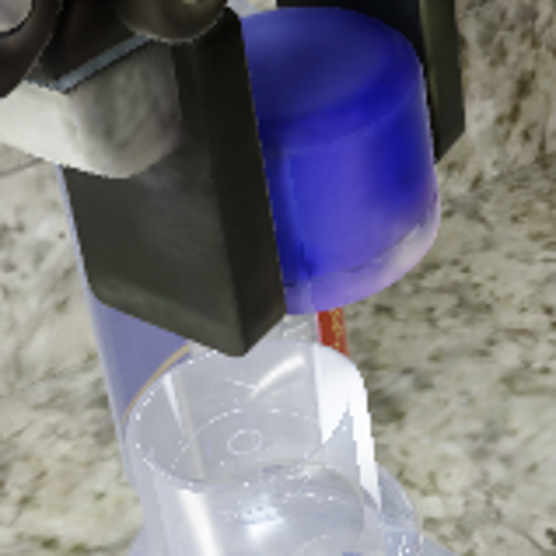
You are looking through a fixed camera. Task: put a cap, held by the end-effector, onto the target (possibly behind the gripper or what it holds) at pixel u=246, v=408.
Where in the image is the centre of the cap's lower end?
[306, 225]
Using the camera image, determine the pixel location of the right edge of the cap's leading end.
[437, 198]
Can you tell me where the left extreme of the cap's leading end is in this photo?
[169, 253]
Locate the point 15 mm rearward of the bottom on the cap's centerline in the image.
[287, 114]
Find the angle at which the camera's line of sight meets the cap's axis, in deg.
53
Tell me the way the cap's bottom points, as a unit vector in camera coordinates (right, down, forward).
[0.08, 0.88, 0.47]
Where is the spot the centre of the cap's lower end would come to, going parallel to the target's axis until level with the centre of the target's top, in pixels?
[320, 315]
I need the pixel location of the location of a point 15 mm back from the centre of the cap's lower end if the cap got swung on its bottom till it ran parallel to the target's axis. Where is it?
[287, 107]
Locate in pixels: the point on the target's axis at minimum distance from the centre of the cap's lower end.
[228, 311]
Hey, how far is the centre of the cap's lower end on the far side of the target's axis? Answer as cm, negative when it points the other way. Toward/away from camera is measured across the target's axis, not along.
1.4
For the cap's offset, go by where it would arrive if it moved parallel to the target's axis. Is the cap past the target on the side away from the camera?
Yes
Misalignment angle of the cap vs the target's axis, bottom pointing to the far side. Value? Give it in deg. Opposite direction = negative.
6
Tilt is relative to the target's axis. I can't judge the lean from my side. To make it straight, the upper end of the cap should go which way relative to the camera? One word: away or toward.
away
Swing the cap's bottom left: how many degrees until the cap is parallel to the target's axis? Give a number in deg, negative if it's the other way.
1
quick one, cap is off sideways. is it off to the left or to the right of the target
to the right
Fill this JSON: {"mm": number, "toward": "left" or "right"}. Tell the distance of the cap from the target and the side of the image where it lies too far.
{"mm": 10, "toward": "right"}
